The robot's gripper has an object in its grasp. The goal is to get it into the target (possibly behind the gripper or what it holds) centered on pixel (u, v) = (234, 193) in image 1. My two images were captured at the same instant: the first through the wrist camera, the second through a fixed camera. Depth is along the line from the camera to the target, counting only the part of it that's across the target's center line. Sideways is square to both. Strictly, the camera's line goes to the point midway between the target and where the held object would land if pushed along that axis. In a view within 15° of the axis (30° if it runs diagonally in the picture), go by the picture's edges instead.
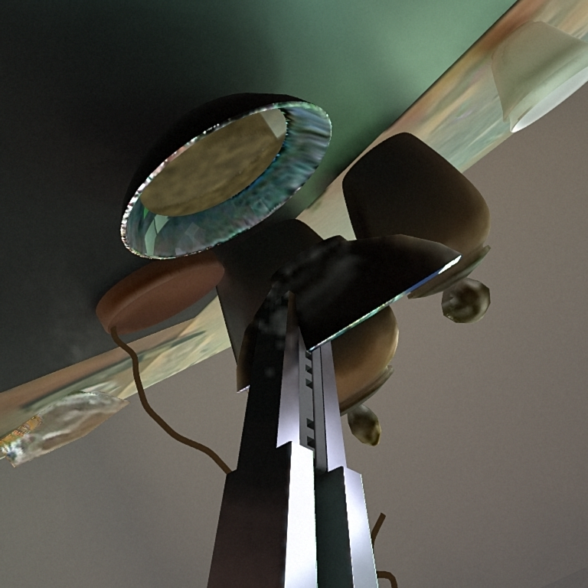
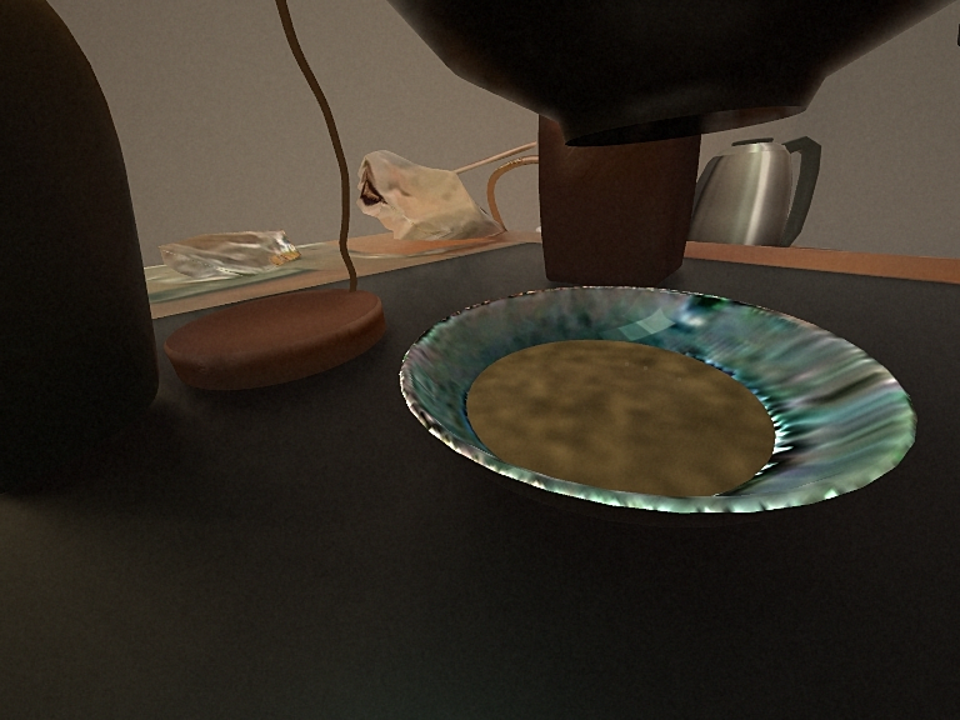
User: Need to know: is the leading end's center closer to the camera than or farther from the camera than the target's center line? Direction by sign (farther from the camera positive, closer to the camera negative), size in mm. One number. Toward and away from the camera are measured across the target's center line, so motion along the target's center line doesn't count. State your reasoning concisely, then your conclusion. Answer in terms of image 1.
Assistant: Image 1: leading end at [306, 259], target at [234, 193]
Image 2: leading end at [670, 131], target at [607, 341]
Let g be the gap along the axis, d the offset away from image 1's camera, and s the offset to the right in image 1
s ≈ 8.9 mm
In image 1 it looks 31.2 mm out along the axis: 0.92 g + 0.4 d - 0.01 s = 31.2
In image 2 it looks 6.0 mm across the axis (right is positive): -0.95 d + 0.3 s = 6.0
Solving: g = 35.5 mm, d = -3.5 mm
So: -3.5
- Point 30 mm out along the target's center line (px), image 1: [277, 261]
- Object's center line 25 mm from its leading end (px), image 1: [344, 320]
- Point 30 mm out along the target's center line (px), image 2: [620, 179]
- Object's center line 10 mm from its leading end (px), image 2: [681, 39]
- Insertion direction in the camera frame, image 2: [0.08, 0.90, 0.44]
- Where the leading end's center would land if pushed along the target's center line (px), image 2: [640, 359]
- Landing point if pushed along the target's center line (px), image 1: [252, 176]
